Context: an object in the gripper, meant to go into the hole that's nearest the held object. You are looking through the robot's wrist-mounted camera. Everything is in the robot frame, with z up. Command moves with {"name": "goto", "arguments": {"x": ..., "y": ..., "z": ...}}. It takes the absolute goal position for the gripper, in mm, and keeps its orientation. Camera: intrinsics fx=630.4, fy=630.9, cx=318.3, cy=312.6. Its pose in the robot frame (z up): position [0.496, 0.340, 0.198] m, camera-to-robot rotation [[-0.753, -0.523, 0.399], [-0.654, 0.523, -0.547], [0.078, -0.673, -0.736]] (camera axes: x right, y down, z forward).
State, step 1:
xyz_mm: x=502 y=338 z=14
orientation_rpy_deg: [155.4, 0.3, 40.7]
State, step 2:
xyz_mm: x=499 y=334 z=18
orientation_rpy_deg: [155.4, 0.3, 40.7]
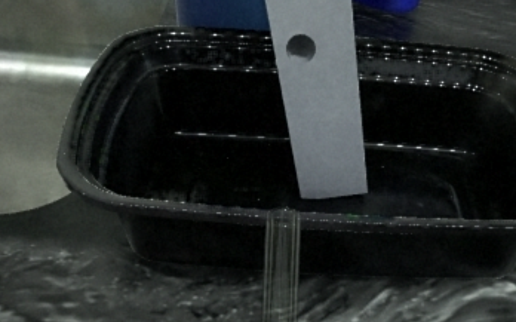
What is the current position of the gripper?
x=499 y=334 z=18

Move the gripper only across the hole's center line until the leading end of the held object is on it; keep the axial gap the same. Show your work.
Now at x=499 y=334 z=18
Move by x=-5 y=-4 z=-2
x: 499 - 5 = 494
y: 334 - 4 = 330
z: 18 - 2 = 16
Answer: {"name": "goto", "arguments": {"x": 494, "y": 330, "z": 16}}
